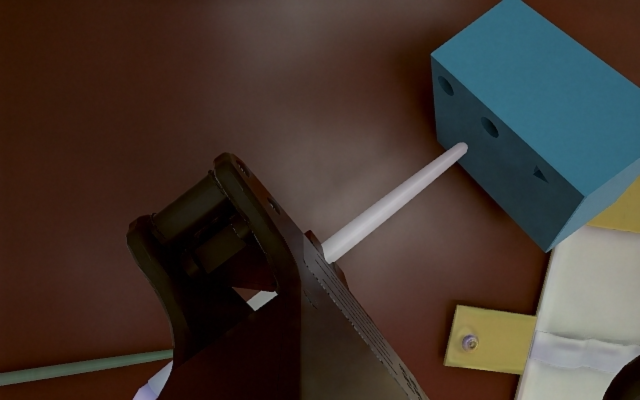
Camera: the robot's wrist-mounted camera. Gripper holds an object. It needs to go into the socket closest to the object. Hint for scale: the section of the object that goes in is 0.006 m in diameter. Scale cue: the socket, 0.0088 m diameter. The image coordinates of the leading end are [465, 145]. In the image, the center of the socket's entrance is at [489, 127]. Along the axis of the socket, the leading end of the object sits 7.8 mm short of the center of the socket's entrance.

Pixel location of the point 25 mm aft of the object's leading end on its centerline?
[411, 187]

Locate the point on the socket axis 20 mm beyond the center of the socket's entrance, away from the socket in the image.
[442, 161]

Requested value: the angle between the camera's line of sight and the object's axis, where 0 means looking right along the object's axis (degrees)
68

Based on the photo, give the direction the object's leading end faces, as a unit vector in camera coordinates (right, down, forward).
[0.79, -0.61, 0.08]

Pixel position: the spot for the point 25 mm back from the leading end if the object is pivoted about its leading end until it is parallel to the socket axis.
[409, 186]

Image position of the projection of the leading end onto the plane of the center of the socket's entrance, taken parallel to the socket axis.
[482, 132]

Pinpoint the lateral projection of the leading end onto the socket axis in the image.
[471, 140]

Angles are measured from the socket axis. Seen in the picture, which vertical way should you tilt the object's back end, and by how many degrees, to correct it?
Up, 2°

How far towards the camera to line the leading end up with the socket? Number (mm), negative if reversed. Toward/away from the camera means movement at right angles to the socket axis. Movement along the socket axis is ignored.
8.0

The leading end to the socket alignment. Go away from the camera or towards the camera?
Towards

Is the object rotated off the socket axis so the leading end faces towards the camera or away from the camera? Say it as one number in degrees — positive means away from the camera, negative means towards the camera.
5

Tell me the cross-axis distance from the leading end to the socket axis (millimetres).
8.0
